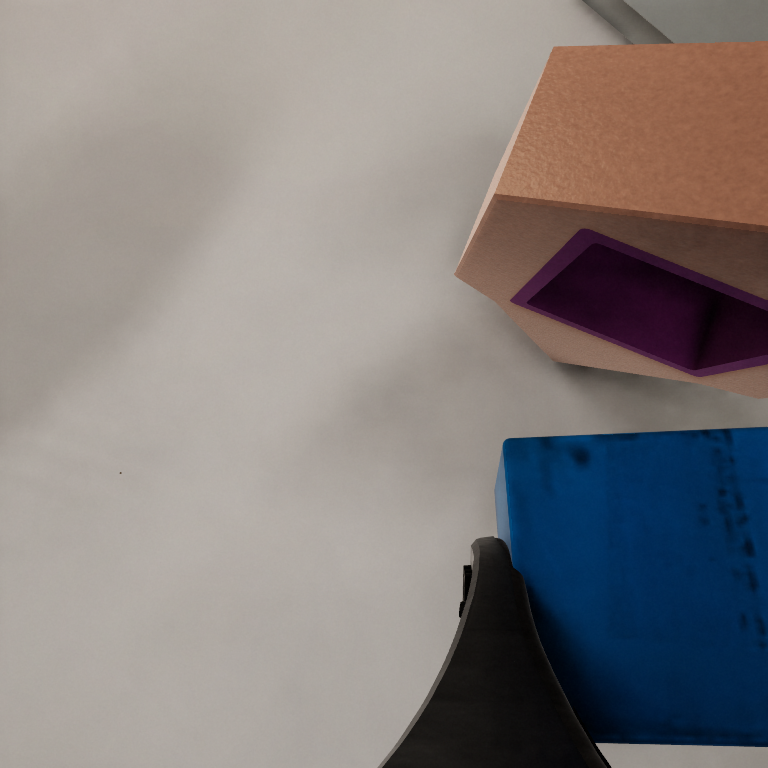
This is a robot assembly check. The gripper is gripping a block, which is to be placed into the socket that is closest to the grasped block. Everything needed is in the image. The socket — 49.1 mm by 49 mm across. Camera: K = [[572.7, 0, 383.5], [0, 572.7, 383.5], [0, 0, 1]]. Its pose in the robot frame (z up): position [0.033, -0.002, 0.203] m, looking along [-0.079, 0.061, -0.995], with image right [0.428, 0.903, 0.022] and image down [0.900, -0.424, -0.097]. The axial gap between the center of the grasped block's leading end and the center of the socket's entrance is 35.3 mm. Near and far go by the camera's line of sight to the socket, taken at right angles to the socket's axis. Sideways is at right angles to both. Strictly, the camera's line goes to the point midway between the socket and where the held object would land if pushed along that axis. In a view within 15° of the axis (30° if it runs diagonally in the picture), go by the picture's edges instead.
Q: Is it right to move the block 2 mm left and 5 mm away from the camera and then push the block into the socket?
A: No. Tilt the block's tail end 26° left and 7° away from the camera, pivoting on its leading end. Twist it 13° clockwise, as seen from its tail end. Then make that move, and push it straight in.

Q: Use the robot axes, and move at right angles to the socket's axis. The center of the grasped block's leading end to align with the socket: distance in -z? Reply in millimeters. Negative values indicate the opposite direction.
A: 6

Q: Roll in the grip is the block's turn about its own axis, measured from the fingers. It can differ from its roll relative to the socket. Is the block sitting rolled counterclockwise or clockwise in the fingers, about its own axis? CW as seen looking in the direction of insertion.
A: counterclockwise

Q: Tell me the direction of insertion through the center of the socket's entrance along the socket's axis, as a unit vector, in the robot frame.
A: [-0.68, 0.74, 0.00]

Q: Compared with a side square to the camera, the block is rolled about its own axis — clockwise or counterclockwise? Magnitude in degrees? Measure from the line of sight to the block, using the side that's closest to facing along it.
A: clockwise, 14°

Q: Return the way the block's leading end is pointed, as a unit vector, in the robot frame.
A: [-0.87, 0.41, -0.27]

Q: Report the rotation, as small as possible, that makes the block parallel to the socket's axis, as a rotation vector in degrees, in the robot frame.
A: [12, 11, -22]
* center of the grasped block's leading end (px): [610, 461]
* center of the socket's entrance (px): [652, 317]
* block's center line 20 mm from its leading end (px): [625, 558]
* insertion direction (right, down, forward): [0.38, -0.92, 0.10]
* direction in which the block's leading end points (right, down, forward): [-0.01, -0.93, 0.36]
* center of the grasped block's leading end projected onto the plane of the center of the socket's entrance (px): [664, 312]
